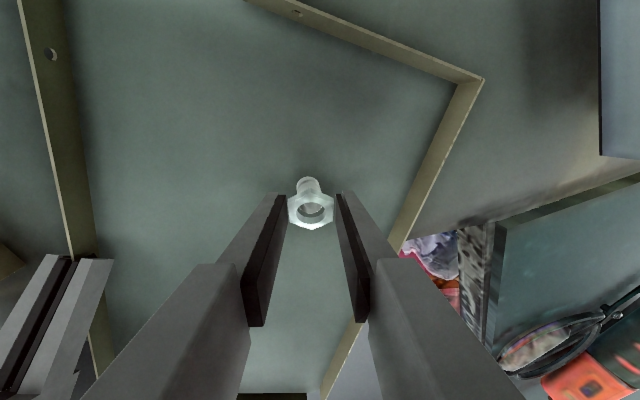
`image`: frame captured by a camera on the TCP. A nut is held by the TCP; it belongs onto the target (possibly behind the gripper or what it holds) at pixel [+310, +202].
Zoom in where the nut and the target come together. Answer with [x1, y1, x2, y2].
[250, 160, 350, 260]
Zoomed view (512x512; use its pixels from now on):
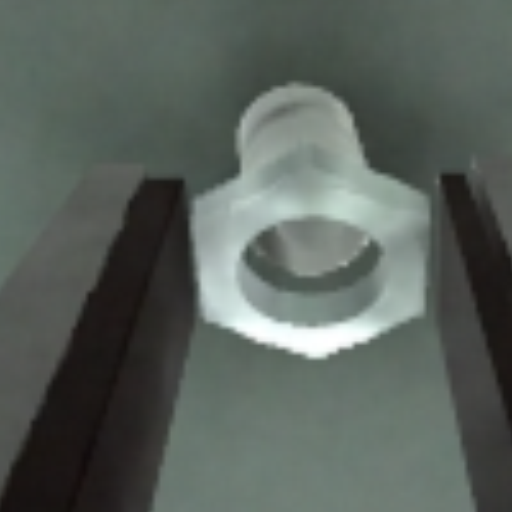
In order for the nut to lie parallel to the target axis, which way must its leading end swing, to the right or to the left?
Left
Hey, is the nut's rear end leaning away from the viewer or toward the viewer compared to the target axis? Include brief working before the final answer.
If it were straight, the nut would be seen about 27° from end-on
It's seen about 42° from end-on
Its rear end leans 42 - 27 = 15° away from the viewer, so its leading end points toward the viewer
=> Away
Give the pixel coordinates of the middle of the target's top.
(310, 217)
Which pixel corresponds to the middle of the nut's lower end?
(312, 242)
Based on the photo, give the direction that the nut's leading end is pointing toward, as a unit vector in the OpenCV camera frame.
[-0.04, -0.64, 0.77]
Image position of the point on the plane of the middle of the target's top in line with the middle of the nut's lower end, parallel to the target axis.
(309, 224)
